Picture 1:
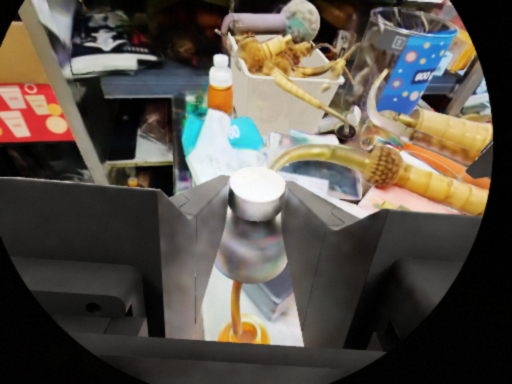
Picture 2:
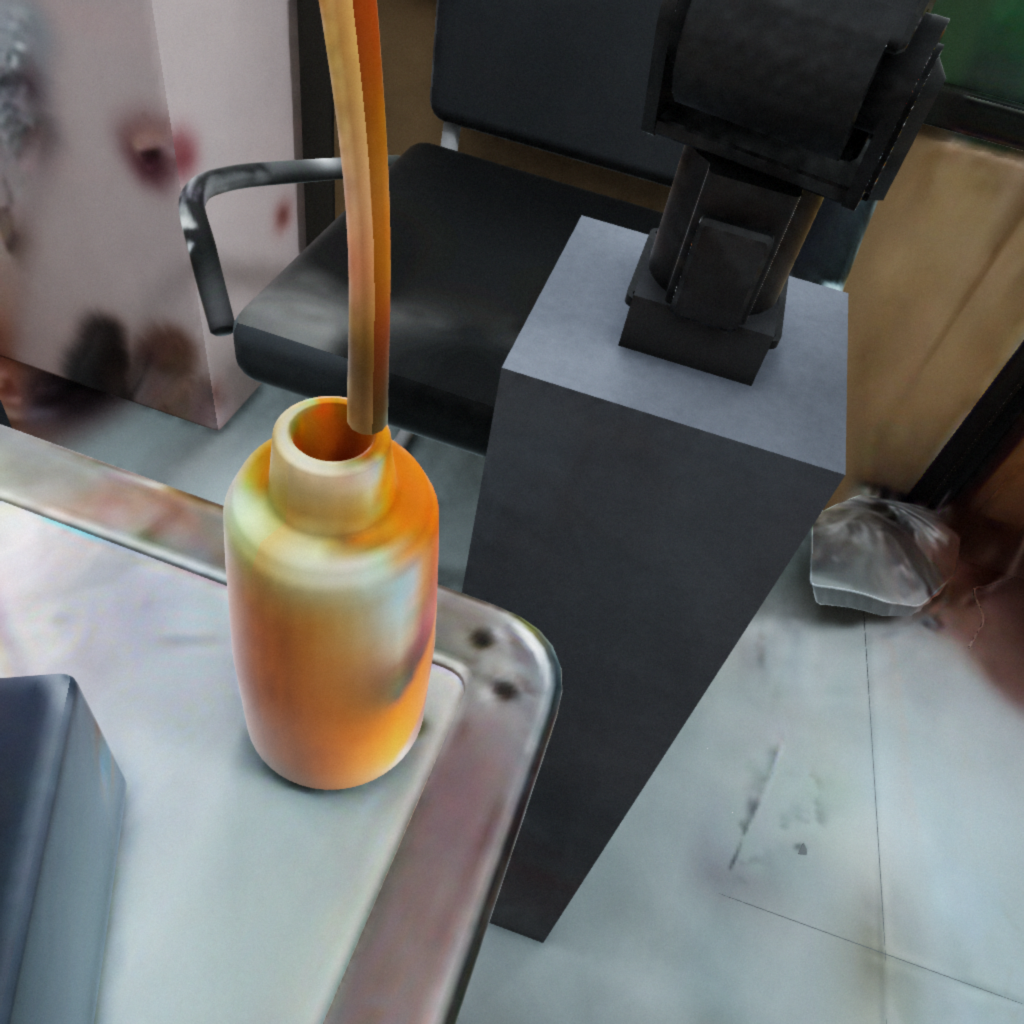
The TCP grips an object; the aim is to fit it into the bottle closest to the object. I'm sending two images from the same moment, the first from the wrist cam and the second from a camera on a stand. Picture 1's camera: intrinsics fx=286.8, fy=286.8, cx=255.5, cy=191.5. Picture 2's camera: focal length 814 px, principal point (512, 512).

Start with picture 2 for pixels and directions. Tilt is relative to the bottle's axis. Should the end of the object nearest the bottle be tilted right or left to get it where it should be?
left
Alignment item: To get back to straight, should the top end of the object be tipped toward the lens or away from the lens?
The top end should be tipped 5.6° away from the lens.
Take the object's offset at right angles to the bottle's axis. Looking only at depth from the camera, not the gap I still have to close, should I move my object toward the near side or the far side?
Toward the far side.
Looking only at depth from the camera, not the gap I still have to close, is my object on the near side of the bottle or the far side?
It's on the near side.
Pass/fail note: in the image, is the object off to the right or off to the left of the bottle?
Off to the right
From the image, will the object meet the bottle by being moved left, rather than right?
Yes
